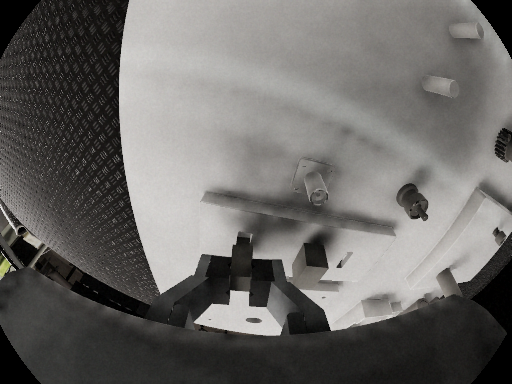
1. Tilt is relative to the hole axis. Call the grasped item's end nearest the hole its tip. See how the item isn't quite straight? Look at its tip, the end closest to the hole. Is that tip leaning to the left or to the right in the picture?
Left

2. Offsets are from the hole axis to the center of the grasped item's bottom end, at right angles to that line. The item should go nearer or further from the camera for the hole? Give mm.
Nearer, 2 mm.

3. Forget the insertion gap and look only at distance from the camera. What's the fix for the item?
Move it toward the camera.

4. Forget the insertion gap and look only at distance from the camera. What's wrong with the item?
Too far from the camera.

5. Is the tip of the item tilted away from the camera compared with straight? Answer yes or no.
yes

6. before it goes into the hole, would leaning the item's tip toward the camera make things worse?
no

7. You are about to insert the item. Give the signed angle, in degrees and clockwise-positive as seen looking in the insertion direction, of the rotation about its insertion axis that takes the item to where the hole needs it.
+6°

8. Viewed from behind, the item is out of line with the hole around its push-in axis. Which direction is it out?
Counterclockwise

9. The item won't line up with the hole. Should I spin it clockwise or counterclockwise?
Spin it 6° clockwise.
